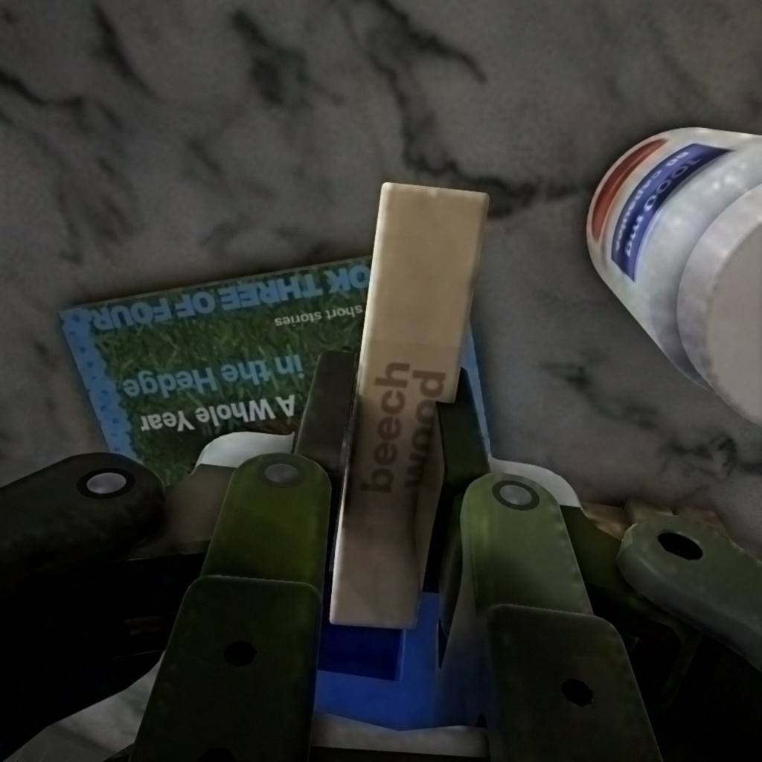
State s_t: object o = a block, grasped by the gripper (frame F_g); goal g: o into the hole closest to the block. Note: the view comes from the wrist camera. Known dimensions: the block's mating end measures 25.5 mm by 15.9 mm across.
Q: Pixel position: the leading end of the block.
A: (372, 588)
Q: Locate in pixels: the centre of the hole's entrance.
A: (359, 620)
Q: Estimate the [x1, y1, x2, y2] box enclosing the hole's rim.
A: [300, 569, 409, 682]
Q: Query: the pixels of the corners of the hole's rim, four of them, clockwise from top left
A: (324, 569), (409, 582), (402, 682), (300, 667)
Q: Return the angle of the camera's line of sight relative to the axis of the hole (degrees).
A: 48°
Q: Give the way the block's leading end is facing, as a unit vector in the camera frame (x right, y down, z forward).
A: [-0.10, 0.96, 0.27]
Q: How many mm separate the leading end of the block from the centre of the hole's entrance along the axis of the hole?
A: 13.4 mm
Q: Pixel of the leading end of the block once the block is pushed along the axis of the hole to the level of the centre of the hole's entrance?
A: (364, 642)
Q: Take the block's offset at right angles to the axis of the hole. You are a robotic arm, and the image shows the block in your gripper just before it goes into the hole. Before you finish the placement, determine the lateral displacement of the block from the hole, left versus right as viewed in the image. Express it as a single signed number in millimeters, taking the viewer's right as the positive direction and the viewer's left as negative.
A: +1.6 mm
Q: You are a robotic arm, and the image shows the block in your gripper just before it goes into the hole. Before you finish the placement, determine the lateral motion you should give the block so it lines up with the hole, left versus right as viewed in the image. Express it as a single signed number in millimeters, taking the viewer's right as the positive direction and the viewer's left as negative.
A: -1.6 mm
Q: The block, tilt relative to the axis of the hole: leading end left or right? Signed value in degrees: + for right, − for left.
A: +1
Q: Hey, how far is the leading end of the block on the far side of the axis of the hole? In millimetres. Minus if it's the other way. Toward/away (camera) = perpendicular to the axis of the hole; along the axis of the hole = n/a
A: -5.8
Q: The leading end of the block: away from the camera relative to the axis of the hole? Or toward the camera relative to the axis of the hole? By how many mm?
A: Toward, 5.8 mm
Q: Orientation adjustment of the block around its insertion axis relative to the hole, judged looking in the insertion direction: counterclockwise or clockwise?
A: clockwise
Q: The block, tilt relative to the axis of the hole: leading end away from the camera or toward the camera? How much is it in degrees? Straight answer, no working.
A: Toward, 7°
